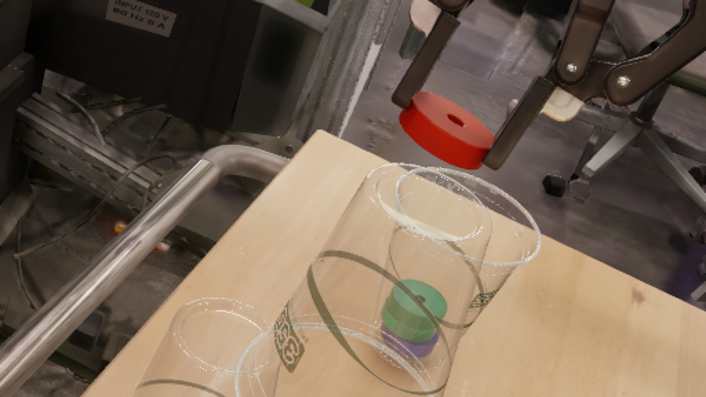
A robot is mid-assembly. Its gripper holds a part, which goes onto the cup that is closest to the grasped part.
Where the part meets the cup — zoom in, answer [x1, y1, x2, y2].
[280, 60, 520, 300]
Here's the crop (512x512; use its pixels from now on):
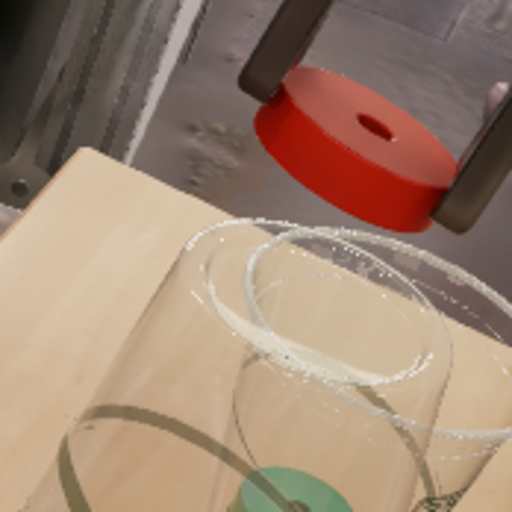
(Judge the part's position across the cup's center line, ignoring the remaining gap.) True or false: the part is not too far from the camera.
False
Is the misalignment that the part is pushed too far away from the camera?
Yes
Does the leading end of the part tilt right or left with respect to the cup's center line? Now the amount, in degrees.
8° left
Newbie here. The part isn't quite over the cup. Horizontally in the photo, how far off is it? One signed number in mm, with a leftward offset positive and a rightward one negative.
+6 mm
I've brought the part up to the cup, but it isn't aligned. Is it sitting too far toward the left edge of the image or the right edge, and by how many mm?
The left edge, 6 mm
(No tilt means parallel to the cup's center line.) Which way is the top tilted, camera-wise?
Away from the camera.
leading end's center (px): (342, 171)
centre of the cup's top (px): (314, 313)
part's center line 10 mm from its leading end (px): (371, 125)
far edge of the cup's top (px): (336, 261)
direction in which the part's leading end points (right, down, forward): [-0.48, 0.78, 0.41]
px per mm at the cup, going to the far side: 2.9
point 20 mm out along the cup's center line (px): (356, 221)
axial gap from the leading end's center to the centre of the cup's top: 20 mm
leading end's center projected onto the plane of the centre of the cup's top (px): (303, 260)
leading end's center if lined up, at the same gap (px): (355, 222)
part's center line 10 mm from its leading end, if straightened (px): (363, 124)
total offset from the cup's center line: 17 mm
